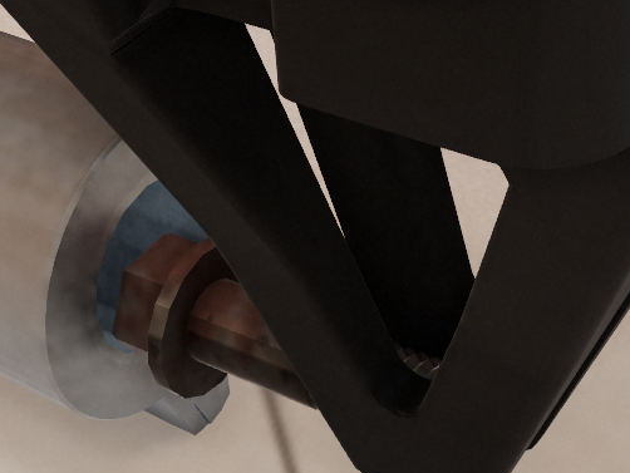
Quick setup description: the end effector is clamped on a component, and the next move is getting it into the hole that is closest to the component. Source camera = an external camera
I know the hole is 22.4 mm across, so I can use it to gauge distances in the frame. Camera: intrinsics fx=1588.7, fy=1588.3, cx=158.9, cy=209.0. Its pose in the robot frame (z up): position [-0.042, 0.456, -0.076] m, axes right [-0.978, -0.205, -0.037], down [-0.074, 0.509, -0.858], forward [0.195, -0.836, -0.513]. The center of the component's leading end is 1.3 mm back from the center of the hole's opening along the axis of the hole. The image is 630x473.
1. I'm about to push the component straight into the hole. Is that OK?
No. Shift the component 3.9 mm up in the image. Then guide it straight in.
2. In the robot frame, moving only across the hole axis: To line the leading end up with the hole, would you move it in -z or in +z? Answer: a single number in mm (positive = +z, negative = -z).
2.4
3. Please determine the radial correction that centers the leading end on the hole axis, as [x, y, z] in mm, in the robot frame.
[-1.5, -2.9, 2.4]
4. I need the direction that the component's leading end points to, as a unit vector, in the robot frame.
[0.89, -0.45, -0.02]
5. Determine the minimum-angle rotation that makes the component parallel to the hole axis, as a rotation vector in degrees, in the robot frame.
[-1, -1, -1]
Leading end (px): (151, 295)
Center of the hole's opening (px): (159, 263)
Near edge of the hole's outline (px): (108, 240)
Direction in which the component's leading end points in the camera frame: [-0.78, -0.28, 0.56]
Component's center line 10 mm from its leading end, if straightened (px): (219, 325)
